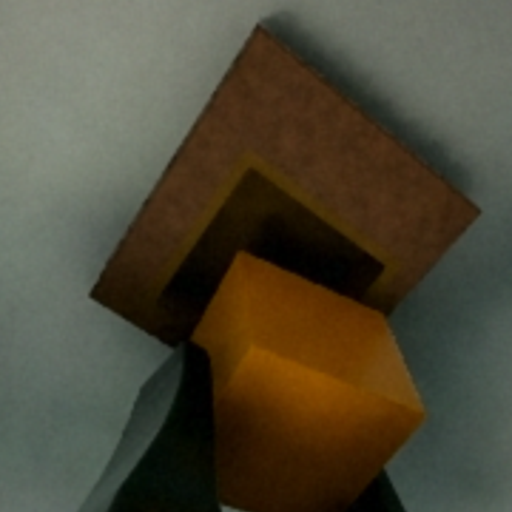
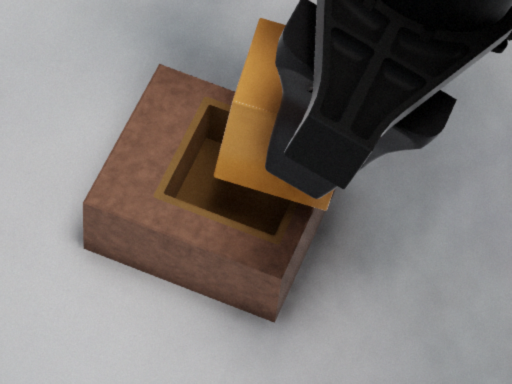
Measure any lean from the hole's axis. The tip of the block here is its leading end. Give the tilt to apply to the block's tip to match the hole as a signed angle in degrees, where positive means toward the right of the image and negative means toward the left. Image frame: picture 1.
+3.0°
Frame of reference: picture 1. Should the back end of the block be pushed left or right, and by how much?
Left, 3.0°
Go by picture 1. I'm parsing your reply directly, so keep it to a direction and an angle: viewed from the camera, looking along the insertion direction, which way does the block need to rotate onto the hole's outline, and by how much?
clockwise 8.2°
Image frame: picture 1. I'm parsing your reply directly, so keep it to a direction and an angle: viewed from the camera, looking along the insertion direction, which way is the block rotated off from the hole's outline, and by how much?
counterclockwise 8.2°
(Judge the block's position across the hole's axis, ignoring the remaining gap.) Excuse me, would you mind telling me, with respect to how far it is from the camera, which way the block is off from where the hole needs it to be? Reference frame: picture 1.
Too far from the camera
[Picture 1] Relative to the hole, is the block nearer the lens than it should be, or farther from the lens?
Farther
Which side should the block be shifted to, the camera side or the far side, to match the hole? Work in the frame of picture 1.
The camera side, 15 mm.
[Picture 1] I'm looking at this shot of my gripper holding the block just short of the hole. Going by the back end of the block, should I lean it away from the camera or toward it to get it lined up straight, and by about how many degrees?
Toward the camera, 7.8°
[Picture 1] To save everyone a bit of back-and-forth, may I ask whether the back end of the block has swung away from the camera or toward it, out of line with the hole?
Away
